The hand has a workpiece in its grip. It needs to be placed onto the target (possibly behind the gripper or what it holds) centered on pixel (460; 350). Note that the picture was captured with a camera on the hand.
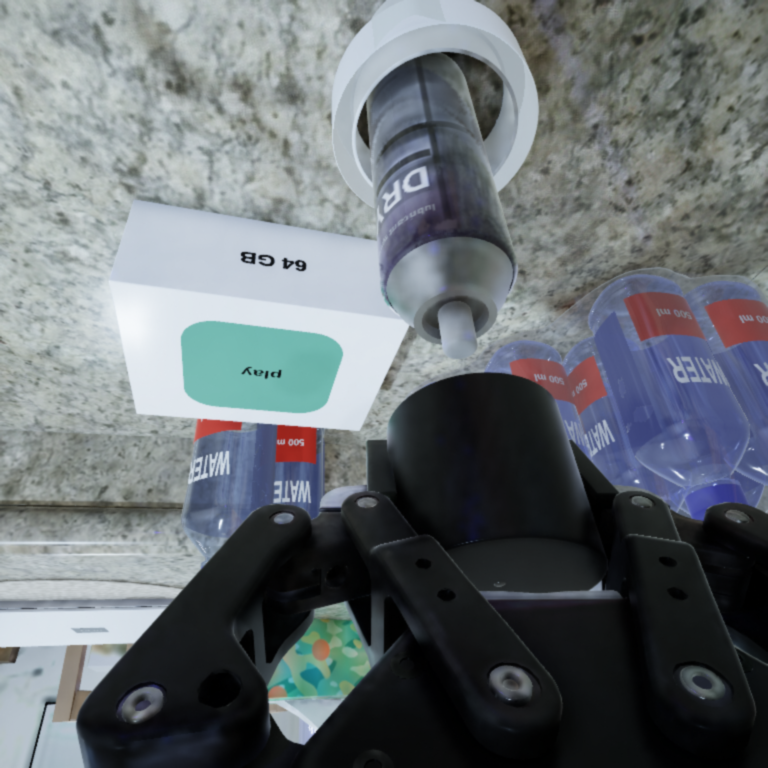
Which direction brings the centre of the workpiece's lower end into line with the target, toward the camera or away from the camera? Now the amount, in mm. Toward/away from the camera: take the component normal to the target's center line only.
Away, 4.9 mm

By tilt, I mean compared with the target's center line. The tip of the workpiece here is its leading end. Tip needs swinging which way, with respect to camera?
Toward the camera.

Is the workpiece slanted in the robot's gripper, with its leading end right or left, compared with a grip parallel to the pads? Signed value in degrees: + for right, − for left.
-1
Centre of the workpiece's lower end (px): [471, 429]
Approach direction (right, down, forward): [-0.06, -0.83, 0.55]
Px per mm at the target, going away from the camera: 1.7
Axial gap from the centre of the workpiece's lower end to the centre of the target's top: 33.2 mm
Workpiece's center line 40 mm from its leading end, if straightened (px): [495, 565]
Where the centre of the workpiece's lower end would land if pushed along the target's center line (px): [456, 342]
